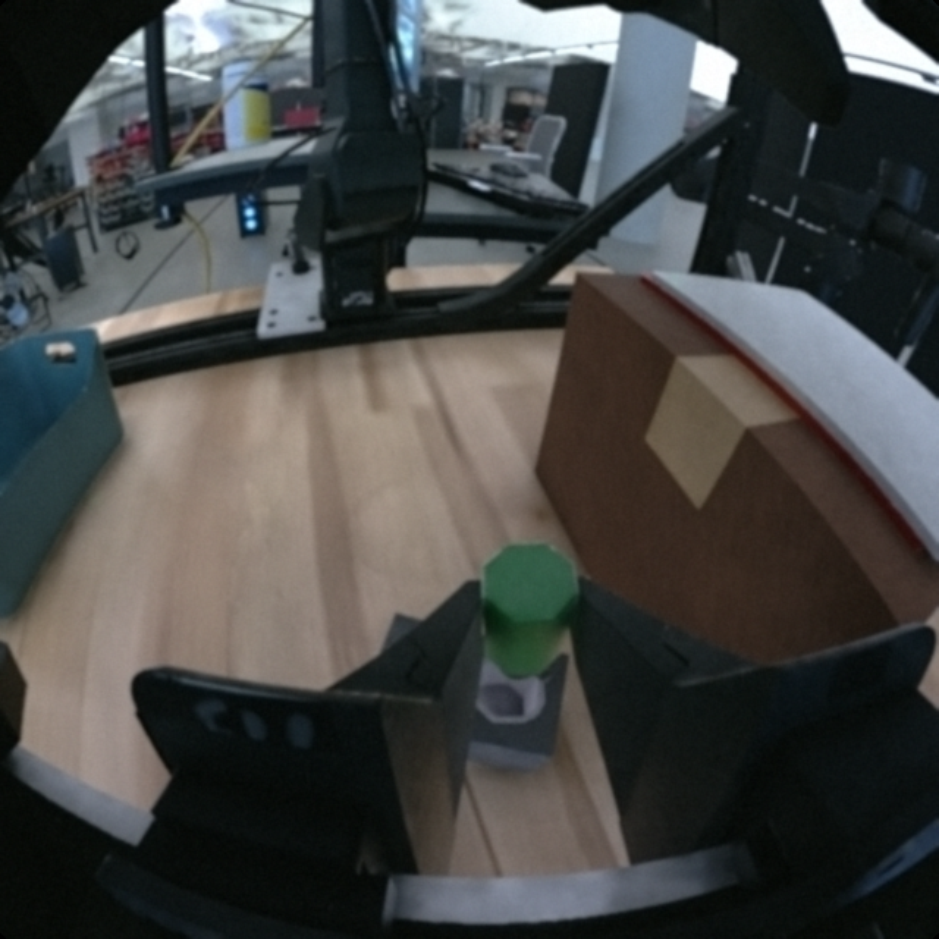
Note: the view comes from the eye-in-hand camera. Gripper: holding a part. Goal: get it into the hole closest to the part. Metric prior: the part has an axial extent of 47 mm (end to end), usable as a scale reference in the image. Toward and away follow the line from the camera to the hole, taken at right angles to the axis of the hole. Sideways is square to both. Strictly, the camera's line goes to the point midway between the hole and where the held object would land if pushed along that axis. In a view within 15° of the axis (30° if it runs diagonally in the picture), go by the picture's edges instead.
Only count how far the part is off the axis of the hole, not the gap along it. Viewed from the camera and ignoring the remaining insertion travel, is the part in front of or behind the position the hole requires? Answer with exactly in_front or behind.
behind
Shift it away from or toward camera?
Toward
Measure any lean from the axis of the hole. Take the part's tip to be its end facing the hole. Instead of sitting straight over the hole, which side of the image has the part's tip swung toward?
Right
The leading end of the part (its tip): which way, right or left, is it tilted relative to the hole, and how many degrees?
Right, 6°
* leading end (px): [519, 660]
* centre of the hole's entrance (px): [507, 687]
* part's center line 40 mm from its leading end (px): [528, 594]
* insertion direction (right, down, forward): [-0.07, 0.71, 0.70]
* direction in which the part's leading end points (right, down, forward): [0.04, 0.71, 0.70]
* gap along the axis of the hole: 22.3 mm
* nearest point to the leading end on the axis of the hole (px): [518, 665]
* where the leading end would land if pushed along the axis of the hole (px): [508, 683]
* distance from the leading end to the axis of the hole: 1.5 mm
